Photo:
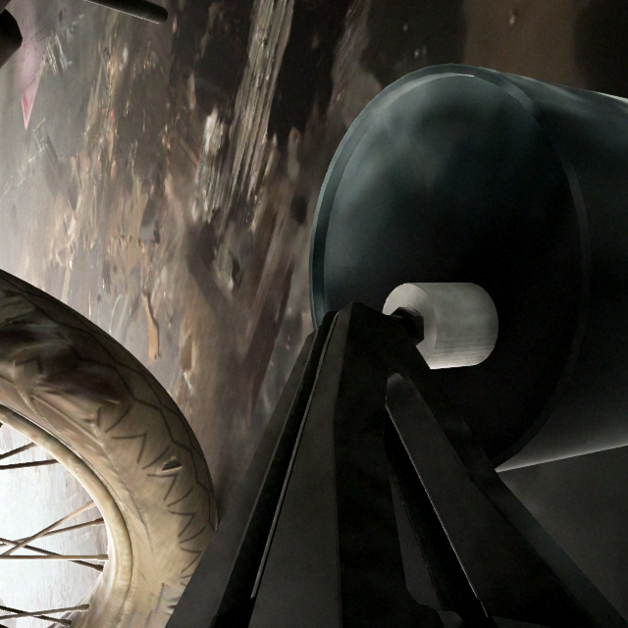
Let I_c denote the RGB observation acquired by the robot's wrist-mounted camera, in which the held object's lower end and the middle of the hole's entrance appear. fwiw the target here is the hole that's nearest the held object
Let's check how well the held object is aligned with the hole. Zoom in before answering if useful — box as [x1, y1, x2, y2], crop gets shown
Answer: [250, 210, 480, 440]
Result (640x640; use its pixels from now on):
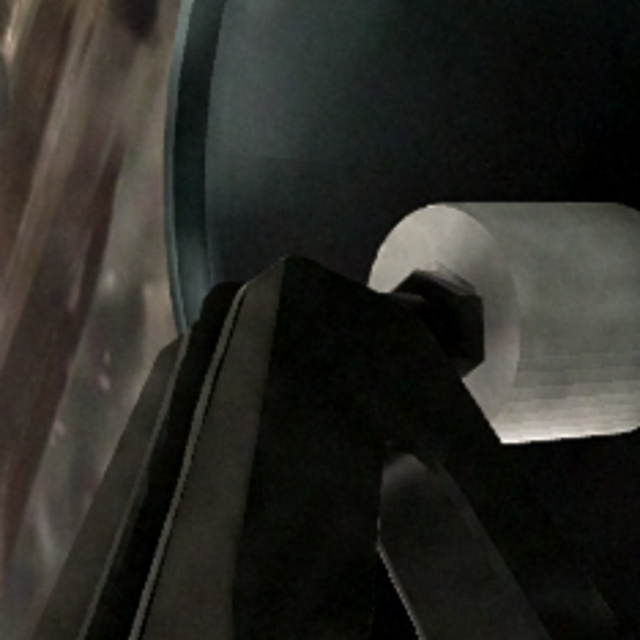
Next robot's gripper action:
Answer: Swing the held object's tail end 3.3° down in the image and 11.6° farther from the camera, pivoting on its leading end. Move the held object 0.0006 m up in the image and 0.0028 m farther from the camera. Then push it straight in.
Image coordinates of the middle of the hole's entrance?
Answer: (438, 325)
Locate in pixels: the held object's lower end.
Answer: (446, 332)
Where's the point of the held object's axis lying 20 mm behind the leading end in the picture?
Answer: (262, 325)
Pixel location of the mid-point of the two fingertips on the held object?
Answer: (299, 330)
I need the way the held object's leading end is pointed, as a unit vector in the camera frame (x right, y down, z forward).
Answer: [0.72, 0.04, 0.70]
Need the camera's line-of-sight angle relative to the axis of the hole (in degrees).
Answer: 49.9°
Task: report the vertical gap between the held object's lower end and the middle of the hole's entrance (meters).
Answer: 0.0017 m
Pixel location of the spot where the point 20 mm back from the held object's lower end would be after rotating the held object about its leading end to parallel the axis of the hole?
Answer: (225, 344)
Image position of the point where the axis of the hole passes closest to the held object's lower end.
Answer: (422, 326)
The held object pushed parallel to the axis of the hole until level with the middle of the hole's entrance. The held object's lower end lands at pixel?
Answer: (463, 332)
